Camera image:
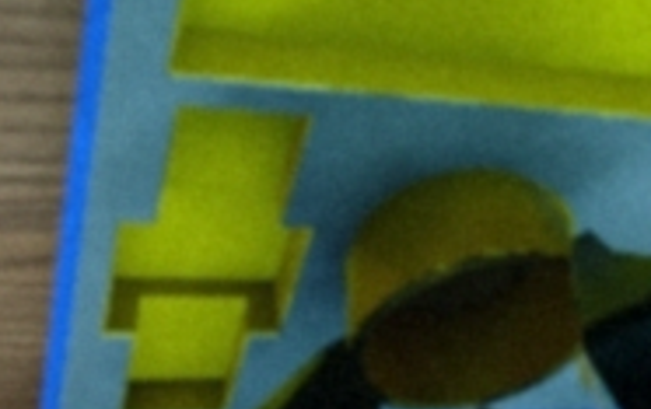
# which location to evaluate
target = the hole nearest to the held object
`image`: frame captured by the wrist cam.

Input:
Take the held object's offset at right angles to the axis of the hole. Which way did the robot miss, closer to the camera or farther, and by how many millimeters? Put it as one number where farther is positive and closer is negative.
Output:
-13 mm
